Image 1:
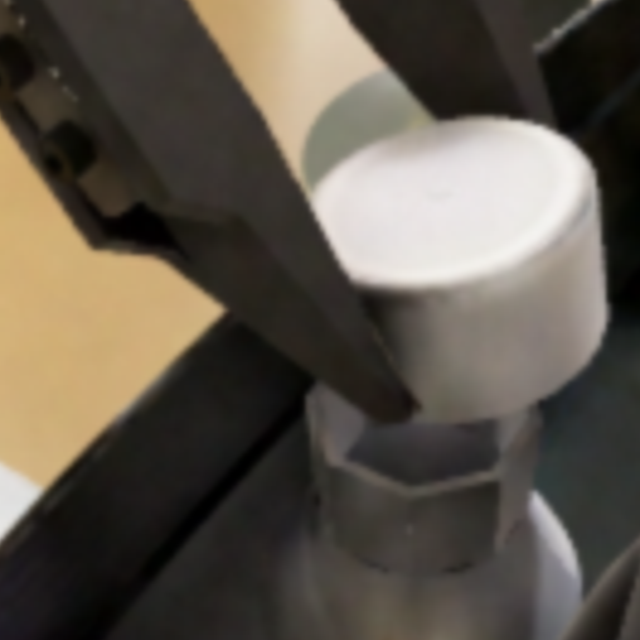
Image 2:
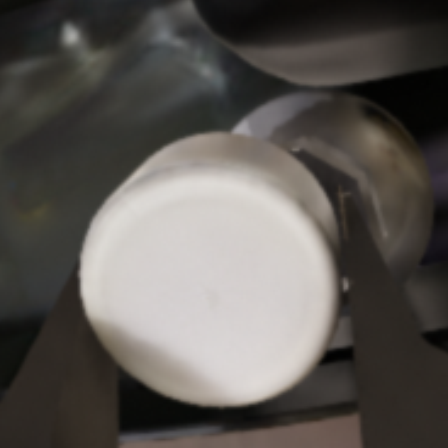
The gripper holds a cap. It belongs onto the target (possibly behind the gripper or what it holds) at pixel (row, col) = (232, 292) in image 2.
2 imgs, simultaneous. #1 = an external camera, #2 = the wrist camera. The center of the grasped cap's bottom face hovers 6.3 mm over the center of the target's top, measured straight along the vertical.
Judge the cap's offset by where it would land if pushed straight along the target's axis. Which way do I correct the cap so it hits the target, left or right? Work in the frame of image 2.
right
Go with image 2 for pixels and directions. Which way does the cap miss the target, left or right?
left
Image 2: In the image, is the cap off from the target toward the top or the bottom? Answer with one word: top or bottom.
bottom
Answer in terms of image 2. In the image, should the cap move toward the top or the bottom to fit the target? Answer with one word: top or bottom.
top
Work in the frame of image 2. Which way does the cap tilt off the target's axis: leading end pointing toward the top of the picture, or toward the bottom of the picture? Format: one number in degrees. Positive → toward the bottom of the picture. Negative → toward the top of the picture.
-11
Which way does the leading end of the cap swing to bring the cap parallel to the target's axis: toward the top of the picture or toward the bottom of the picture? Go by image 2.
Down
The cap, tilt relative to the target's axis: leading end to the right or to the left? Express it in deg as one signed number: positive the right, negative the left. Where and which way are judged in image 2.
-7
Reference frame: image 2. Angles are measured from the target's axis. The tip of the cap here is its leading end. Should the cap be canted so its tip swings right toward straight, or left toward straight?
Right
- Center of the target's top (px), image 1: [421, 405]
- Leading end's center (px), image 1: [468, 326]
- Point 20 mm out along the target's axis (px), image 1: [425, 275]
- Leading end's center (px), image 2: [226, 243]
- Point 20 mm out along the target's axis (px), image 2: [269, 254]
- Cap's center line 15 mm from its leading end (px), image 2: [215, 284]
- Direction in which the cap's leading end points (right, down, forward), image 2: [0.12, -0.23, 0.97]
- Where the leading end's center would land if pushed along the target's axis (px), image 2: [236, 237]
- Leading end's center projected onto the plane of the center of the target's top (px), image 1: [466, 364]
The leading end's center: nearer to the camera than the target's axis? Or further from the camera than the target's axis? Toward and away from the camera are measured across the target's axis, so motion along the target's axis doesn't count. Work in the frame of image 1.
Further
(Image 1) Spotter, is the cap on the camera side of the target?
No
